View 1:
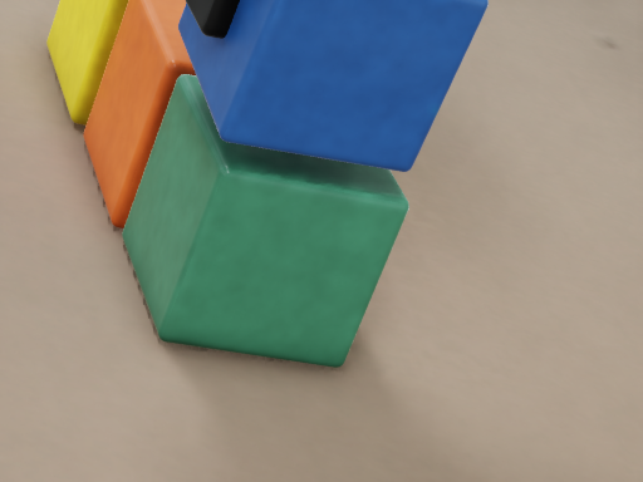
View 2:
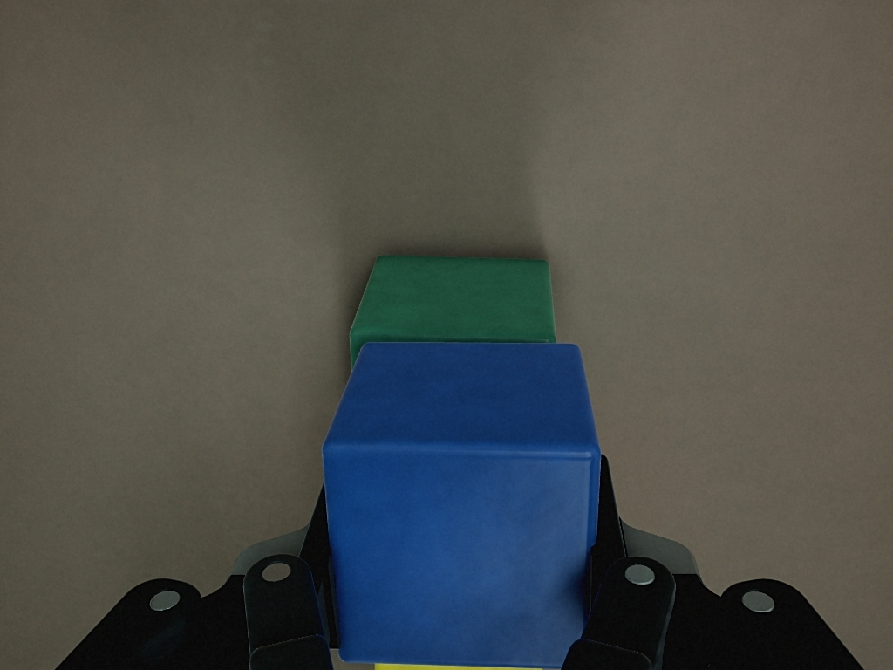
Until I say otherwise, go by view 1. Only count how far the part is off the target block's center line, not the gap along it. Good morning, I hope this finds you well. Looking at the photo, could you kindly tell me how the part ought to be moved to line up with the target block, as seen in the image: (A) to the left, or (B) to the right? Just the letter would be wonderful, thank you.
B

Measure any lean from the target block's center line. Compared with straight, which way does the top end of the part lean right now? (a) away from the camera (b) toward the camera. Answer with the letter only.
b

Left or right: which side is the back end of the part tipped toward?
Right

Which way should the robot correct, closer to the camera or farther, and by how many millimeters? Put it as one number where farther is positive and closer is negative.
+4.8 mm

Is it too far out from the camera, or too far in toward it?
Too far in toward the camera, 4.8 mm.

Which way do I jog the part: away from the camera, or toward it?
away
